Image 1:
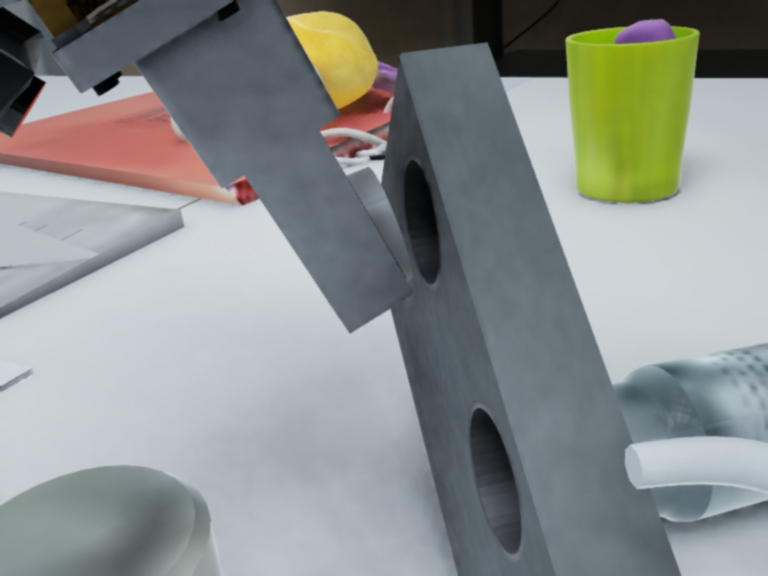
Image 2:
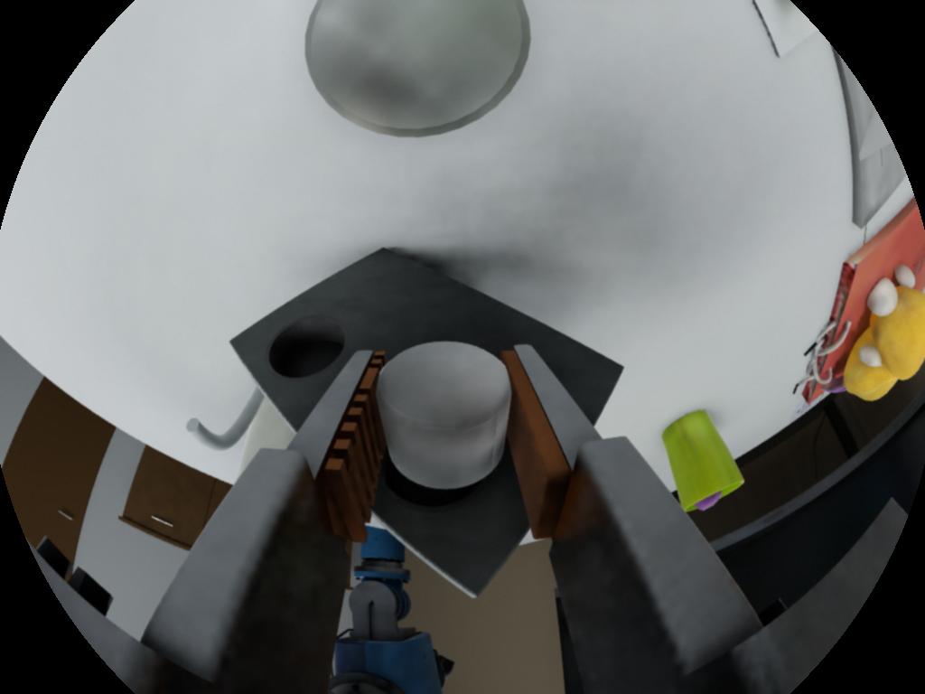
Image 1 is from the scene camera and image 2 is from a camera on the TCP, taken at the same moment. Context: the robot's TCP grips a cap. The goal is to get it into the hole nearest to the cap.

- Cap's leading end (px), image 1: (389, 223)
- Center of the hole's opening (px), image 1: (420, 222)
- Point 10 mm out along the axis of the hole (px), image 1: (375, 230)
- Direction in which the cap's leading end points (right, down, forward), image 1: [0.93, -0.37, 0.08]
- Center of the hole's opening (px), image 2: (432, 453)
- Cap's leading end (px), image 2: (446, 440)
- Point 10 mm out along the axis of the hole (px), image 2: (430, 433)
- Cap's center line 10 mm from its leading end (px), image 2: (444, 408)
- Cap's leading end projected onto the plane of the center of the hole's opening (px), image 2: (446, 451)
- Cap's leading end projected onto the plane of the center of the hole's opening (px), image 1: (416, 219)

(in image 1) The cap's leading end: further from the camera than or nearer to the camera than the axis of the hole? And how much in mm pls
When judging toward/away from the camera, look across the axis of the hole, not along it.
3 mm further

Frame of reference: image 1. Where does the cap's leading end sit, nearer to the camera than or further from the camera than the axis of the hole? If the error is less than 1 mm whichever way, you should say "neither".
Further

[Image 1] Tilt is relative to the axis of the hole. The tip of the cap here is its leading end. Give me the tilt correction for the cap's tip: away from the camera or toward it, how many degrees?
Away from the camera, 4°

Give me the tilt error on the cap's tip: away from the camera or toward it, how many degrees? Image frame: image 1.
Toward the camera, 4°

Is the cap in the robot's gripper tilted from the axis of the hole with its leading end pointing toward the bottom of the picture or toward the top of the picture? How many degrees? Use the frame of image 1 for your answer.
12° up

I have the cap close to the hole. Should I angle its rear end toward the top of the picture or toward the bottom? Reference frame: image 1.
Top

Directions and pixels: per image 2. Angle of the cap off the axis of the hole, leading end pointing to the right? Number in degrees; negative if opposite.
0
